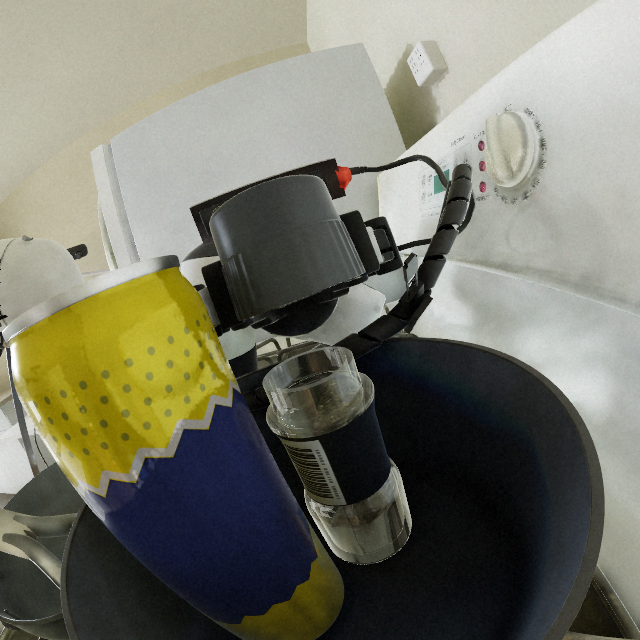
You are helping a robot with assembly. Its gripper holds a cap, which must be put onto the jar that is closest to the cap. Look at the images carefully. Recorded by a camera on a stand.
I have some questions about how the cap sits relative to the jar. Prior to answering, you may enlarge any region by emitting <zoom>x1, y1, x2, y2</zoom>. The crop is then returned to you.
<zoom>200, 190, 480, 470</zoom>
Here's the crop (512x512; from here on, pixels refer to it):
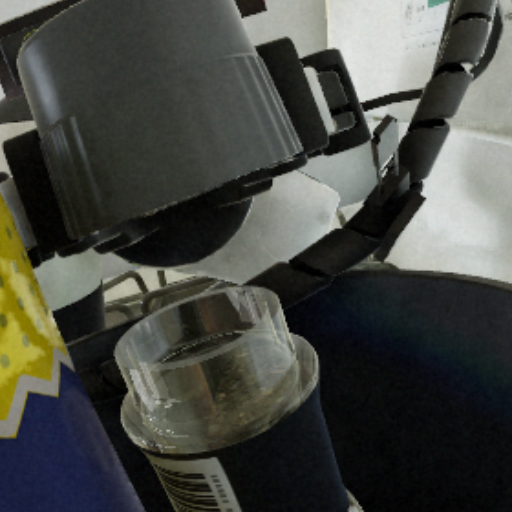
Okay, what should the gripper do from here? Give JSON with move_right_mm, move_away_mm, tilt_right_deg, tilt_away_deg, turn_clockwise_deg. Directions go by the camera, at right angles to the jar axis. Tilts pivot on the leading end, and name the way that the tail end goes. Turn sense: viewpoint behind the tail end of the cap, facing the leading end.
{"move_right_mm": -6.2, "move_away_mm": 0.4, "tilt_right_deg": 3, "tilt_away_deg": -8, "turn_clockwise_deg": 0}
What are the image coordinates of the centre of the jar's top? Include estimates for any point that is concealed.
(195, 324)
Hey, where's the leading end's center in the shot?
(186, 194)
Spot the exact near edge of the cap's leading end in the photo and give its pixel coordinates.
(190, 195)
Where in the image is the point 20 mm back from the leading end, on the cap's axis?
(146, 90)
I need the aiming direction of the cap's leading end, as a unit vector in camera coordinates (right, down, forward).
[0.36, 0.93, 0.11]
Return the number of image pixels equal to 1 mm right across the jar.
5.3
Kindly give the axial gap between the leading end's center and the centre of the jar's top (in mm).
24.1
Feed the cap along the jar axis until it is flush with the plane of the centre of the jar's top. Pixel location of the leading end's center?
(226, 314)
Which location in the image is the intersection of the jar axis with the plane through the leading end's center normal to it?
(153, 204)
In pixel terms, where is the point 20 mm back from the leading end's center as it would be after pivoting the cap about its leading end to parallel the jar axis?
(151, 87)
